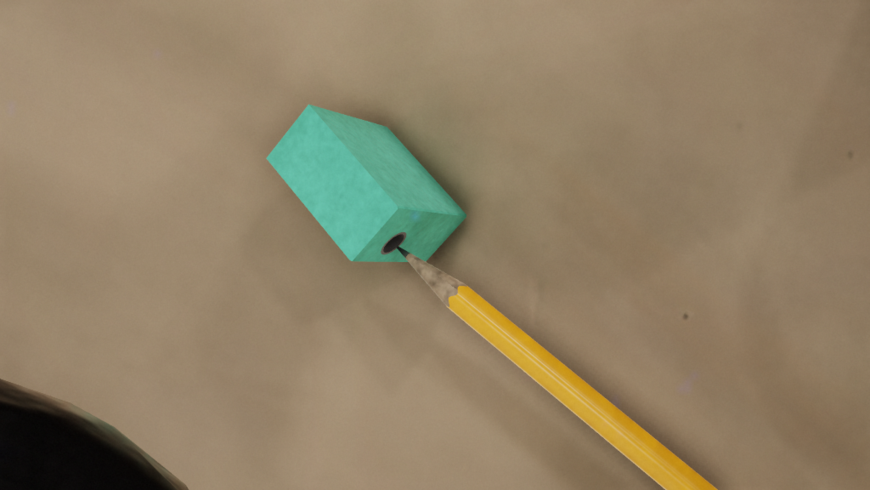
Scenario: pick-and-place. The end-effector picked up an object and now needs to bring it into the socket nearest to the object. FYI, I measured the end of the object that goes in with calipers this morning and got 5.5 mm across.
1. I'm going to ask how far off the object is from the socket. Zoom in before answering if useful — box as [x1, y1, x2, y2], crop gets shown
[360, 200, 500, 340]
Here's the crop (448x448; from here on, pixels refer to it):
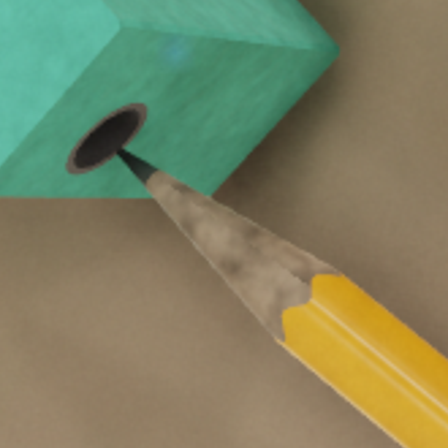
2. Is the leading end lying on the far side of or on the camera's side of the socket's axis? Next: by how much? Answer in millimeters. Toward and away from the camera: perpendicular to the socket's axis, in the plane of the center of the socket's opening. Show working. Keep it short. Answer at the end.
Leading end at (118, 149), socket at (107, 139)
Gap along the axis ≈ 0.5 mm
Pushed straight in, it lands at (113, 145)
Its miss has a component of 9.0 px away from the camera
Scale that way ≈ 4.74 px/mm
Offset = 9.0 / 4.74 = 1.9 mm
Final answer: 1.9 mm to the far side
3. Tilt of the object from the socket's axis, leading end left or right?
Left
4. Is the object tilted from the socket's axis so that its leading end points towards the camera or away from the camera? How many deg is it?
2° away
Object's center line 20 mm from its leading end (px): (310, 308)
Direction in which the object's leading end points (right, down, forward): [-0.73, -0.59, 0.35]
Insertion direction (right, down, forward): [-0.62, -0.71, 0.33]
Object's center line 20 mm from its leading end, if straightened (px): (281, 341)
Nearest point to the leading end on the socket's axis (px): (111, 143)
